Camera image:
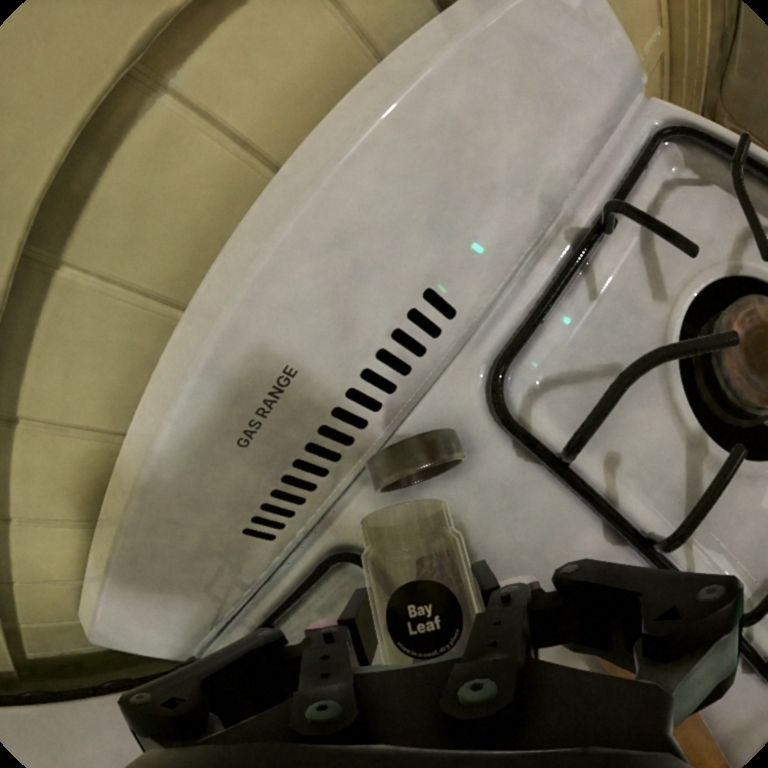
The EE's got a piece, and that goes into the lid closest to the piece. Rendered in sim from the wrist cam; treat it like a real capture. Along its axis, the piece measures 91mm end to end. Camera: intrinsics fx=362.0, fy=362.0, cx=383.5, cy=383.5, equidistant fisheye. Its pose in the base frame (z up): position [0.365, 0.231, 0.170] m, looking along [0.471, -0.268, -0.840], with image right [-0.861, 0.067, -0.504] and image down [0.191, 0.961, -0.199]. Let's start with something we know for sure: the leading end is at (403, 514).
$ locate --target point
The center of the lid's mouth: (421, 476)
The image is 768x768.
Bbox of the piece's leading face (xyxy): [360, 498, 447, 527]
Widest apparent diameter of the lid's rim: 87 px
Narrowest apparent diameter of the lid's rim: 11 px
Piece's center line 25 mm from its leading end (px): (417, 570)
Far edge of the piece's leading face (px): (408, 523)
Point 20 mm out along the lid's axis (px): (437, 518)
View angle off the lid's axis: 83 degrees
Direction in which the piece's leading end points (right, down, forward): [-0.20, -0.79, 0.58]
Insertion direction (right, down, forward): [-0.33, -0.86, 0.39]
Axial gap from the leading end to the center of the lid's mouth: 13.3 mm
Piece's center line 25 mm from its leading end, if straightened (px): (423, 568)
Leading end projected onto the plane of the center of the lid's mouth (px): (393, 485)

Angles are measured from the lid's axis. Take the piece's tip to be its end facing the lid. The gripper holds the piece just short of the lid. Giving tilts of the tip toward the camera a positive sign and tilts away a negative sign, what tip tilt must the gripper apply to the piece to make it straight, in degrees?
+12°

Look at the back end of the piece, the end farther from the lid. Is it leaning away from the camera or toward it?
Toward it

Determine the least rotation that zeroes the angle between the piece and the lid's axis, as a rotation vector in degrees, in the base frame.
[-13, -4, 0]

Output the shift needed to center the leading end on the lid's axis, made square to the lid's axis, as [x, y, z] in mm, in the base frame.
[-9.4, -3.0, -8.9]

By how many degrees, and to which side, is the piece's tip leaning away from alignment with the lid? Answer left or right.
6 degrees, right

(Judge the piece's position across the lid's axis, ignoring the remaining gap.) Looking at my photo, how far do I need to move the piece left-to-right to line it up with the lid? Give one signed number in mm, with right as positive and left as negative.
+12.8 mm

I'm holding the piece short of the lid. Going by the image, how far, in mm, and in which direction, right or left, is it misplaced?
12.8 mm, left

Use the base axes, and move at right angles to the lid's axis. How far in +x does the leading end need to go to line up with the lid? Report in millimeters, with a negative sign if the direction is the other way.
-9.4

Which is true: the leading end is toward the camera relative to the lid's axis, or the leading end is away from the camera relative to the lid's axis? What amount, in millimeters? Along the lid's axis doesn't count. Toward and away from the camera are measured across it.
Hard to tell from this view: somewhere between 16.0 mm toward and 1.0 mm toward. A closer look or another angle would help.

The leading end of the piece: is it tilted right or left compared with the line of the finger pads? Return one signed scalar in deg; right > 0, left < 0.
-1

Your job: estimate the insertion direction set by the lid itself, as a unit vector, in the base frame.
[0.30, -0.95, 0.01]
